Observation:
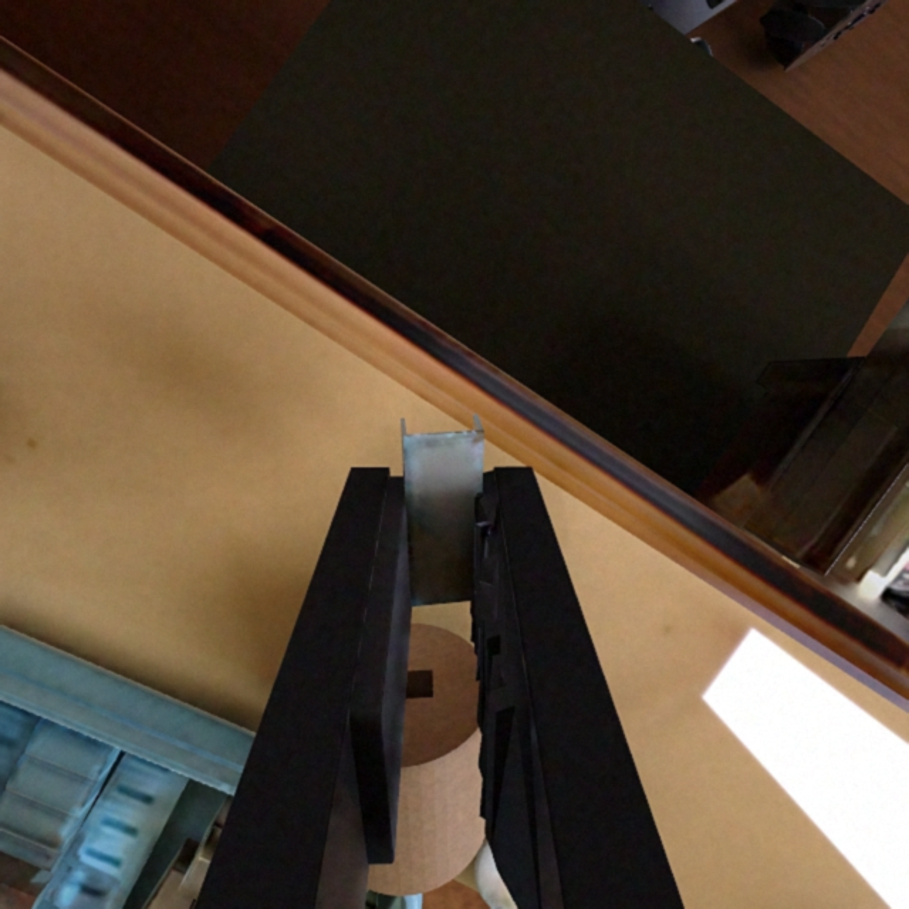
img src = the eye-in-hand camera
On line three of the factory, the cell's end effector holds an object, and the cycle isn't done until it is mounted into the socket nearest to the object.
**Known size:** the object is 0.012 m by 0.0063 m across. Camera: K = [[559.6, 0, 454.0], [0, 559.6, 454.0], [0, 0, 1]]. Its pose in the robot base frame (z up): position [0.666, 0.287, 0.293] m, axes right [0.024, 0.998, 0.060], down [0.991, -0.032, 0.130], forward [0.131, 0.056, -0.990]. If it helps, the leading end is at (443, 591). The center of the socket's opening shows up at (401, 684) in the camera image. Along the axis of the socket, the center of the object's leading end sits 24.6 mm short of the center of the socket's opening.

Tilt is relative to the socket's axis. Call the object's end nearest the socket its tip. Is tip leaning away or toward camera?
away

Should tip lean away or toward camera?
toward

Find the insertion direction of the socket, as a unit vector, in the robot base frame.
[0.96, 0.00, -0.29]

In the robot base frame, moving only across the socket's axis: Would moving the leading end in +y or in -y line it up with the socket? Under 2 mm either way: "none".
-y

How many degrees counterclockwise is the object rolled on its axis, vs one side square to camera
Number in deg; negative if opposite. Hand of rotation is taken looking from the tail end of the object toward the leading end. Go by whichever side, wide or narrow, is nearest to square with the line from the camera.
6.6

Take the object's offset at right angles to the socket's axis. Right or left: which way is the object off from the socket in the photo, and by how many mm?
Right, 8.6 mm

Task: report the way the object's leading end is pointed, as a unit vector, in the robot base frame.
[0.93, 0.00, -0.36]

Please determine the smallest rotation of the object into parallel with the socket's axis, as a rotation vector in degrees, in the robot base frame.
[0, -4, 0]

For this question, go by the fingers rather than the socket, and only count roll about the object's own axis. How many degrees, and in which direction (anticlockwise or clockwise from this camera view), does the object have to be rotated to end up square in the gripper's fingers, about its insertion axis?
7.0°, clockwise

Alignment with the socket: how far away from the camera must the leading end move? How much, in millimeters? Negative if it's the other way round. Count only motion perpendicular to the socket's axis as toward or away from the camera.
2.7
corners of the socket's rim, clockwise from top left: (370, 673), (432, 669), (433, 697), (367, 700)
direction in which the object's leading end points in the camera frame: [0.00, 0.88, 0.48]
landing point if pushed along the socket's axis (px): (444, 692)
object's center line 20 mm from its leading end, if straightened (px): (441, 492)
